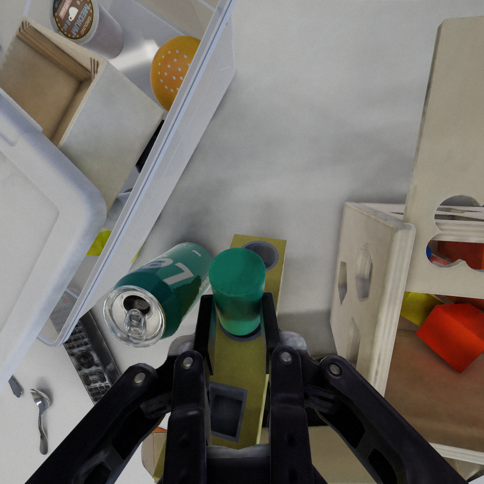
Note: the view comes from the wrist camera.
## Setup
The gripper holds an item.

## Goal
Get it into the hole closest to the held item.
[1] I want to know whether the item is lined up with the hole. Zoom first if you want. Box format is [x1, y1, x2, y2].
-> [200, 240, 330, 370]
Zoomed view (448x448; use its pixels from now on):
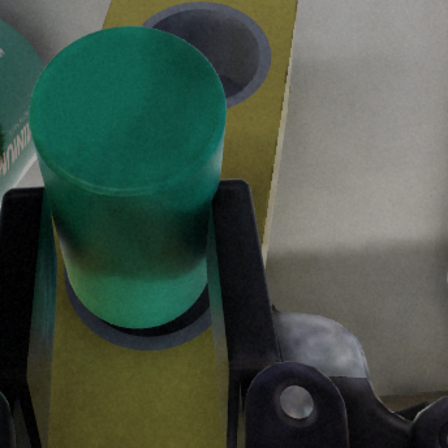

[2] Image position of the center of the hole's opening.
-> (149, 264)

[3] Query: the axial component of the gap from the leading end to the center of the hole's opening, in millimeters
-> 5.0 mm

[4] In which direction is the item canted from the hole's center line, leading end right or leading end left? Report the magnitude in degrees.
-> Left, 1 degree

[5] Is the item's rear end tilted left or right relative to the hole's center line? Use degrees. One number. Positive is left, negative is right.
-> -1

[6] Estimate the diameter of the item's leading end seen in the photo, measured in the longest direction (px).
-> 146 px

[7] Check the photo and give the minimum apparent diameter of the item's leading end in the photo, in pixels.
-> 140 px

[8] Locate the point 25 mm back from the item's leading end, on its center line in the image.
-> (134, 203)

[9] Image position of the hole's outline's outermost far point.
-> (140, 200)

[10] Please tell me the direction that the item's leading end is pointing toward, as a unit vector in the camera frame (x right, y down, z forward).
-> [0.03, 0.61, 0.79]

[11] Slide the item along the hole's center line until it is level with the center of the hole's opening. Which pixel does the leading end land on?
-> (140, 267)

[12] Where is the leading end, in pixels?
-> (139, 255)

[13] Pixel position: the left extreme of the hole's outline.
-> (77, 275)

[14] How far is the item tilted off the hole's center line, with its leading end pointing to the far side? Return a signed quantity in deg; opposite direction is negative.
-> 5
